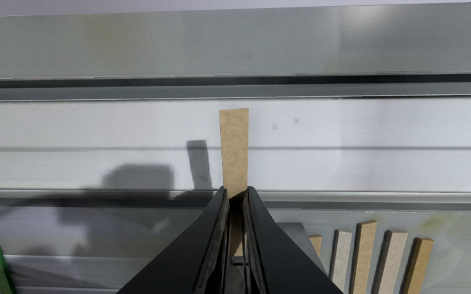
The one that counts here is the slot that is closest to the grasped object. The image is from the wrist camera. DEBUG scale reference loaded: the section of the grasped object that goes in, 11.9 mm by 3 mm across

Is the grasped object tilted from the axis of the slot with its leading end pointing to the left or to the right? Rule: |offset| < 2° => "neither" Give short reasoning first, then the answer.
Leading end at [236, 254]
50 mm back along its center line: [234, 186]
If it were straight, that would be at [234, 180]
The difference has a component of 0.2 px to the right
At about 1.84 px/mm, that's 0.2 / 1.84 = 0.1 mm
Its rear end leans asin(0.1 / 50) = 0° that way
Final answer: neither

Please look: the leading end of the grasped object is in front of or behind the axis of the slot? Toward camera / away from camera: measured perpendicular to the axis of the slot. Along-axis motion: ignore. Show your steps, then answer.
Leading end at [236, 254], slot at [242, 262]
Gap along the axis ≈ 2.6 mm
Pushed straight in, it lands at [236, 257]
Its miss has a component of 5.1 px away from the viewer
Scale that way ≈ 1.38 px/mm
Offset = 5.1 / 1.38 = 3.7 mm
Final answer: Behind

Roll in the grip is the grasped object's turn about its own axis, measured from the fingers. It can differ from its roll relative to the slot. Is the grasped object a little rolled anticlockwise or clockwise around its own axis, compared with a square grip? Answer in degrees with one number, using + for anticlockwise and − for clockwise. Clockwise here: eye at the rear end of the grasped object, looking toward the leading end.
-1

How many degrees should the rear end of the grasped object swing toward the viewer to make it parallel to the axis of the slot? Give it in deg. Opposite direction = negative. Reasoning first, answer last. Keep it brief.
Leading end at [236, 254]
50 mm back along its center line: [234, 186]
If it were straight, that would be at [234, 180]
The difference has a component of 5.1 px toward the viewer
At about 0.81 px/mm, that's 5.1 / 0.81 = 6.3 mm
Its rear end leans asin(6.3 / 50) = 7° that way, so its leading end points away from the viewer
Final answer: -7
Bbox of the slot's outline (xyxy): [231, 260, 252, 265]
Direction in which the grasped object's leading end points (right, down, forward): [0.02, 0.93, 0.36]
